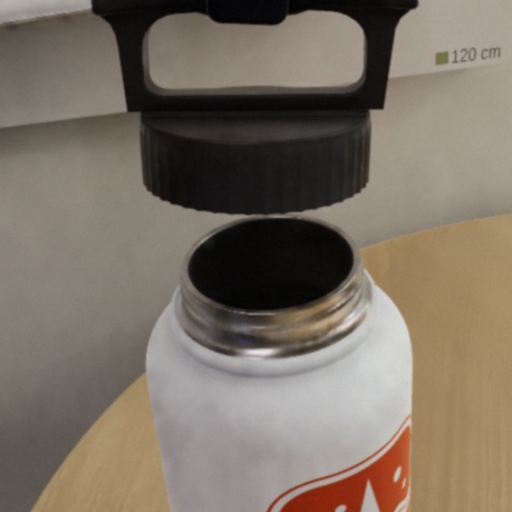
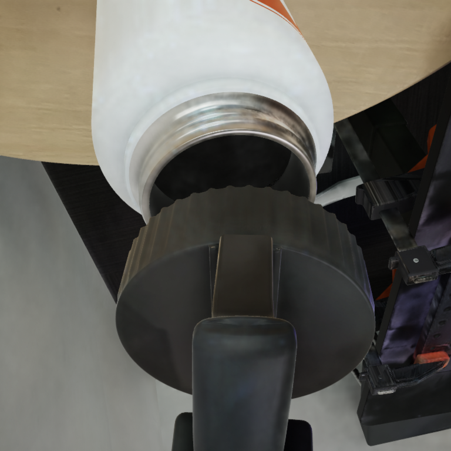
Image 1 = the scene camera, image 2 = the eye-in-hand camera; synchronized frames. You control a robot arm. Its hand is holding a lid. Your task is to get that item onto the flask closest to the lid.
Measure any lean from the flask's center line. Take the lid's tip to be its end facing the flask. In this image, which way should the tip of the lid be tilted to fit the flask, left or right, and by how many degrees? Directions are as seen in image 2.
Left, 10.4 degrees

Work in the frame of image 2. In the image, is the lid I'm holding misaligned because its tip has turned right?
Yes

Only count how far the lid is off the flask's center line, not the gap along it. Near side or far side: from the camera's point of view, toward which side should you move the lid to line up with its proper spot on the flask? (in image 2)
Near side

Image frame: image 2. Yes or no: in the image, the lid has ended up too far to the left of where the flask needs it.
Yes

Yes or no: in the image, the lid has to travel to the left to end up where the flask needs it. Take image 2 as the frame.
No

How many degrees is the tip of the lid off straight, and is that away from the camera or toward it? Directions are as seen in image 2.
5.3°, away from the camera

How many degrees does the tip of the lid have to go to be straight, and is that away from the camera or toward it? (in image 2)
5.3°, toward the camera

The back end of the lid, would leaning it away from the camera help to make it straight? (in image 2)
Yes
